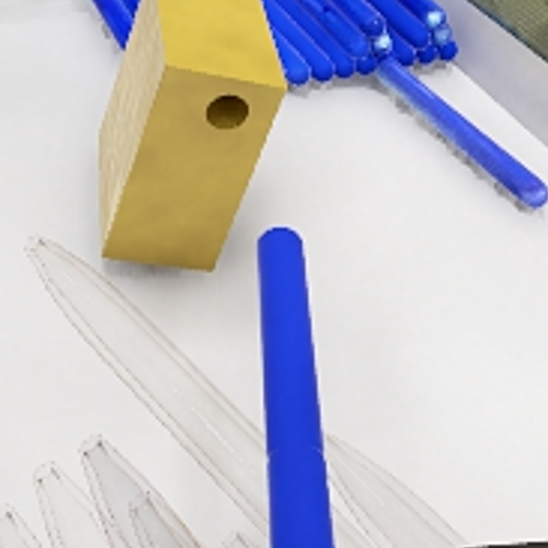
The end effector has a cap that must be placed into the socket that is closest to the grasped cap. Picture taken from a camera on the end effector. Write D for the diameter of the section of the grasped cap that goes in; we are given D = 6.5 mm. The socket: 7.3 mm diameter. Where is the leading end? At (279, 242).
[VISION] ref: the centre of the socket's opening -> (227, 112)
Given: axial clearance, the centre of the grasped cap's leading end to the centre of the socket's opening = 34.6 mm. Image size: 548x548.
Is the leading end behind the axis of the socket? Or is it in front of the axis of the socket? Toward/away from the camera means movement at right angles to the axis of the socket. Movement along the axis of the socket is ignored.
In front

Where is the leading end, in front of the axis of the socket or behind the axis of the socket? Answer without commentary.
In front

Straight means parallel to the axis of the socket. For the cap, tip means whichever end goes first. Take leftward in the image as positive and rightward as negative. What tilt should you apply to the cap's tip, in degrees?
7°

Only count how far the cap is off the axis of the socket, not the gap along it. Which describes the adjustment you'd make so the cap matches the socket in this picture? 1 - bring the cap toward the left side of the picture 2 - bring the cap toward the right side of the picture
1

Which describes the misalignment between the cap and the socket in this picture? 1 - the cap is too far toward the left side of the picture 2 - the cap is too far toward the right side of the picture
2

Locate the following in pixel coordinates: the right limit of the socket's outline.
(248, 107)

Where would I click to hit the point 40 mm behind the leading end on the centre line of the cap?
(299, 512)

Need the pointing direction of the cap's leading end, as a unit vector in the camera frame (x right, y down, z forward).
[-0.05, -0.51, 0.86]

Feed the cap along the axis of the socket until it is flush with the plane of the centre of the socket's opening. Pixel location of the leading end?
(245, 100)

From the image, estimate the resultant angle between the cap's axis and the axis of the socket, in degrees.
7°
